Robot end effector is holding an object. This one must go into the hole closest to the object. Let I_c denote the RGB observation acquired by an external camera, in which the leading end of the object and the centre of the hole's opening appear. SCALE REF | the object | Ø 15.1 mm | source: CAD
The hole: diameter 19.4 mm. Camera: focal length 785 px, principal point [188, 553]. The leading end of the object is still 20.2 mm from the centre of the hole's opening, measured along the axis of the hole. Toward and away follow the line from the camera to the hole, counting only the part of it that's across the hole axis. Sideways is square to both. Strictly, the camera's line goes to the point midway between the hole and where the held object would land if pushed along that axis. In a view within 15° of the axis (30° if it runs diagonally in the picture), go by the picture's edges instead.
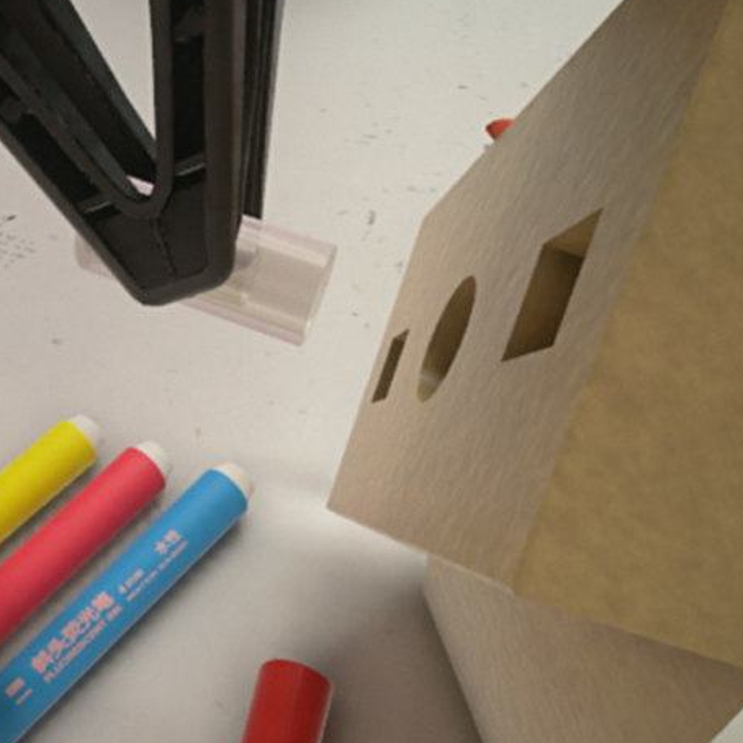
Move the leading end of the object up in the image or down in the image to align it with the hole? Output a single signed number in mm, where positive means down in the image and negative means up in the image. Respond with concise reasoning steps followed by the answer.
Leading end at [318, 297], hole at [444, 340]
Gap along the axis ≈ 20.2 mm
Pushed straight in, it lands at [448, 339]
Its miss has a component of 2.7 px up in the image
Scale that way ≈ 7.11 px/mm
Offset = 2.7 / 7.11 = 0.4 mm
Answer: 0.4
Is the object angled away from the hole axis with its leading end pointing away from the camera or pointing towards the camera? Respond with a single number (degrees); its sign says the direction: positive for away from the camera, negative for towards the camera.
-9
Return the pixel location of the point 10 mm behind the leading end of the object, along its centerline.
[255, 276]
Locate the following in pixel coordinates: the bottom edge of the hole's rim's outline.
[419, 402]
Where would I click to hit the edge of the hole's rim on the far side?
[431, 336]
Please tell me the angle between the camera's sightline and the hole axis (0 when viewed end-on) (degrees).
77°
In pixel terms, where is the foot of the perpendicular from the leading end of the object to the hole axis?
[317, 299]
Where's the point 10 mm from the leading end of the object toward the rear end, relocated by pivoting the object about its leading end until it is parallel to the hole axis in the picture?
[254, 277]
